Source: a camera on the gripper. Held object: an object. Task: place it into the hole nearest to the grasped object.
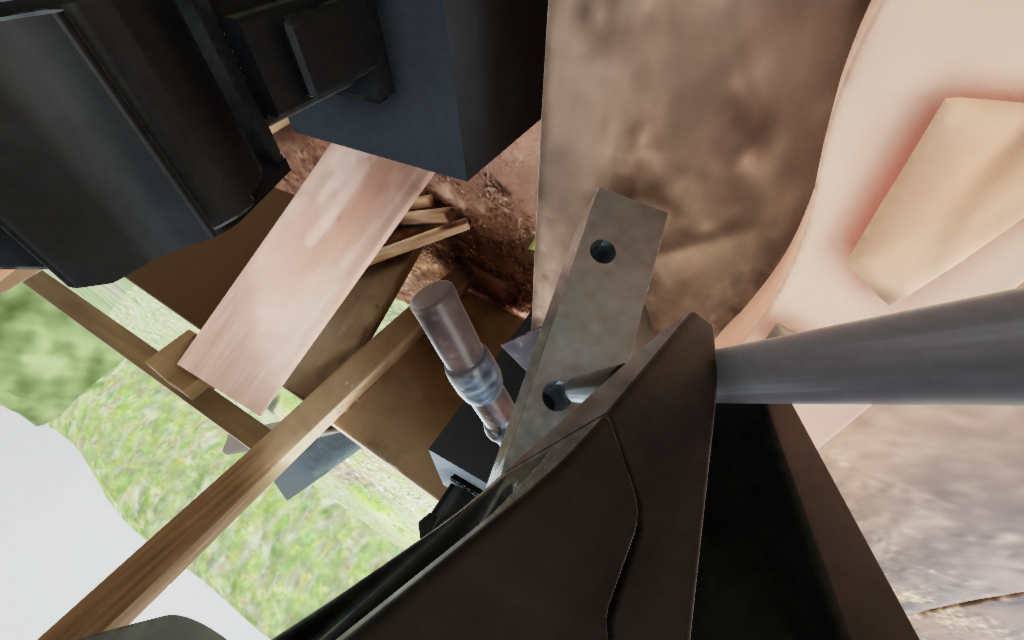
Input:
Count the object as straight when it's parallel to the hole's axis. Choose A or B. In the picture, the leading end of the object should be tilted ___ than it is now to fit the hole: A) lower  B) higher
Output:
A

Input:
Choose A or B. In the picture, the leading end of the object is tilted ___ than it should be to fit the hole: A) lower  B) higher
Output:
B

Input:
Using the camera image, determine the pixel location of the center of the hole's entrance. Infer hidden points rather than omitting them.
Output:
[557, 395]

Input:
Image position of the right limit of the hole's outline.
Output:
[572, 396]

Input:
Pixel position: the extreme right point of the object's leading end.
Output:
[590, 390]

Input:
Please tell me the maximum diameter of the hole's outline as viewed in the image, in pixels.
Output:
31

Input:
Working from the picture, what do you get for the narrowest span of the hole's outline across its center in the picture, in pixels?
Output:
29

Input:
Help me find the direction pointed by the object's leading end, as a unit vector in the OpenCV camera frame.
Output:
[-0.12, 0.18, 0.98]

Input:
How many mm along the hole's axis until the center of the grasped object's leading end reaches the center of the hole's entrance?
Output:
13.1 mm

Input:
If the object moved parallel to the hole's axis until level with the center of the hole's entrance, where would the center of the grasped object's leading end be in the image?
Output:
[566, 396]
